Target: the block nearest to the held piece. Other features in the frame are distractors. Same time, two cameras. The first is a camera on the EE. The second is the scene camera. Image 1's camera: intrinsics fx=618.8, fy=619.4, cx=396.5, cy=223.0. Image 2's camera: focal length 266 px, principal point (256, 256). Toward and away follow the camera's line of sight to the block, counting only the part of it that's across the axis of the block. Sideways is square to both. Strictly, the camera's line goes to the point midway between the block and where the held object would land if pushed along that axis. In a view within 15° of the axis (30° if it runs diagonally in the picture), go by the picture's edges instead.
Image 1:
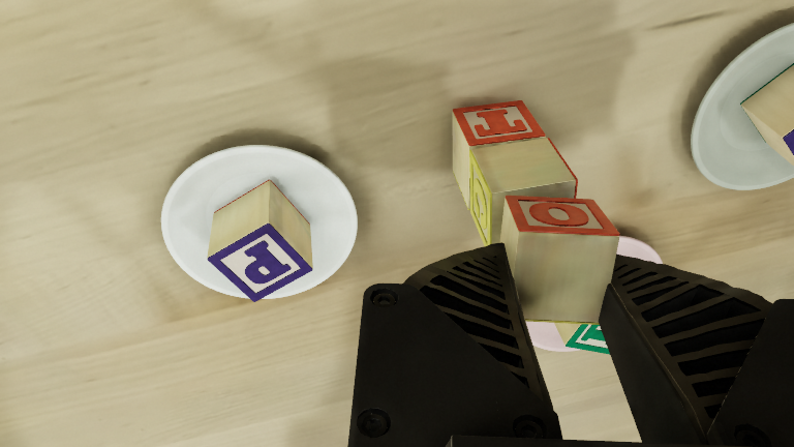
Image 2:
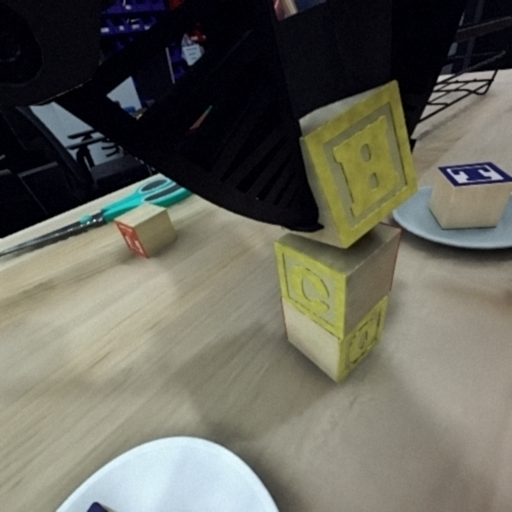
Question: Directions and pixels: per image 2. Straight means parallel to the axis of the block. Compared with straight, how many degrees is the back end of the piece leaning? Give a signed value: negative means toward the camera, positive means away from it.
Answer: +2.6°

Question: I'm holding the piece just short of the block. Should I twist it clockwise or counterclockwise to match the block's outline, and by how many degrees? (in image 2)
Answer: Counterclockwise, 8.3 degrees.

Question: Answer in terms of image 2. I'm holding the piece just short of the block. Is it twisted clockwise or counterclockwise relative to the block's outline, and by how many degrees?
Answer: Clockwise, 8.3 degrees.

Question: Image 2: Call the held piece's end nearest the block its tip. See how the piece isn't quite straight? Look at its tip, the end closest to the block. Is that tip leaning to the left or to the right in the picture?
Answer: Right

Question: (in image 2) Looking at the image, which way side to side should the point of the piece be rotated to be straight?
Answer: Left

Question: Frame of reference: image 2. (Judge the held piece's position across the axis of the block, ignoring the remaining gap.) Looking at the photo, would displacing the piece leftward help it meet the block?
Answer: Yes

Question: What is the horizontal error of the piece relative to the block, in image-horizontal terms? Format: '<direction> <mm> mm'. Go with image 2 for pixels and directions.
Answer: right 2 mm
